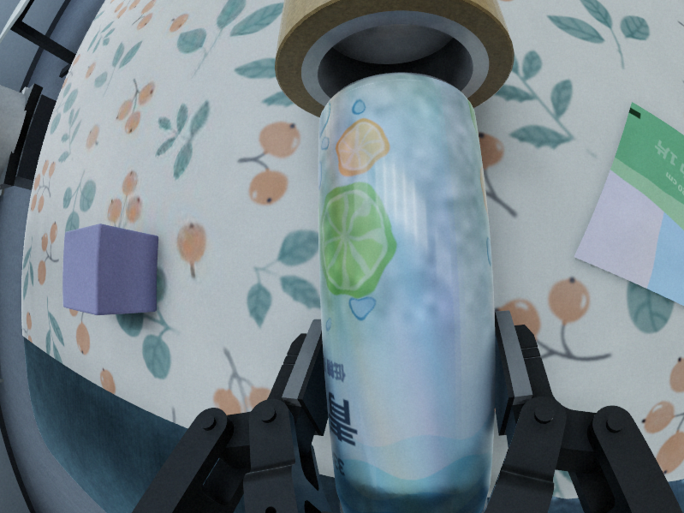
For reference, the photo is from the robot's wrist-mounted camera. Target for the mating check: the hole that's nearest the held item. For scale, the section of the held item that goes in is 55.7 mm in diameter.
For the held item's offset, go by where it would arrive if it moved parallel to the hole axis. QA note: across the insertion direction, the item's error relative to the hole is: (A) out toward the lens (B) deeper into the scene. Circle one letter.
B
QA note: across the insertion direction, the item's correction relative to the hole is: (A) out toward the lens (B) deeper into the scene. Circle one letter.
A
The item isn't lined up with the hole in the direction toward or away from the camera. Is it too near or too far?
Too far
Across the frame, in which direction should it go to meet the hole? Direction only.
right
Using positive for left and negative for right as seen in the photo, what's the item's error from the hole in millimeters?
+0.8 mm
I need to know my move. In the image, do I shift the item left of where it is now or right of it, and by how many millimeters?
Right of it, 0.8 mm
